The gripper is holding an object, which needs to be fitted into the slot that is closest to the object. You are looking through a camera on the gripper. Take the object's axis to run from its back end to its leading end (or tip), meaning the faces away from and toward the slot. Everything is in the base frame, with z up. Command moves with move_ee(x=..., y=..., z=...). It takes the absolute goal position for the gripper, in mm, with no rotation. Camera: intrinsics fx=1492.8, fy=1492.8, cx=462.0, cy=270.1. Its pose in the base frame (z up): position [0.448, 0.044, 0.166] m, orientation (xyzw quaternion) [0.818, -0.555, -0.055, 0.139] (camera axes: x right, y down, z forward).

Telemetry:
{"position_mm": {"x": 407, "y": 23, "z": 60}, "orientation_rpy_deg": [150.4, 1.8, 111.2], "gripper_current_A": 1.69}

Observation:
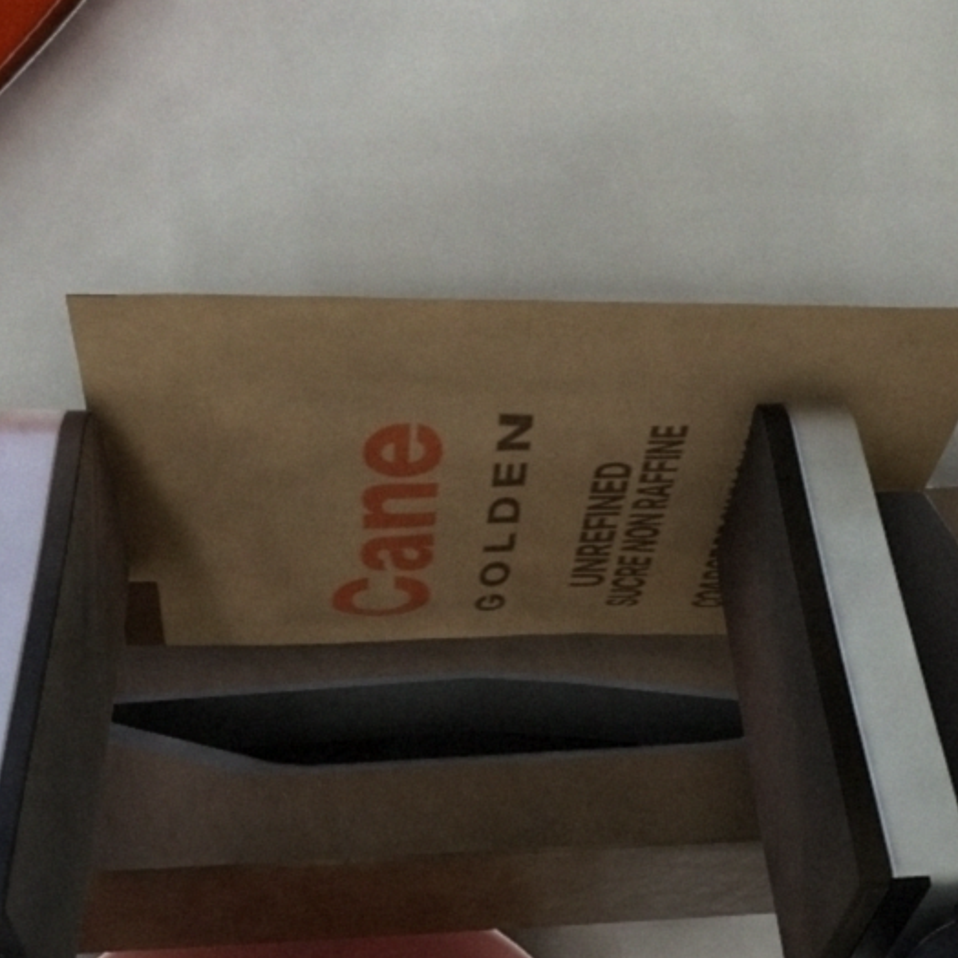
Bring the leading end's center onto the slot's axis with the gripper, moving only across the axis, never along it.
move_ee(x=406, y=23, z=62)
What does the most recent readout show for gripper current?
1.69 A
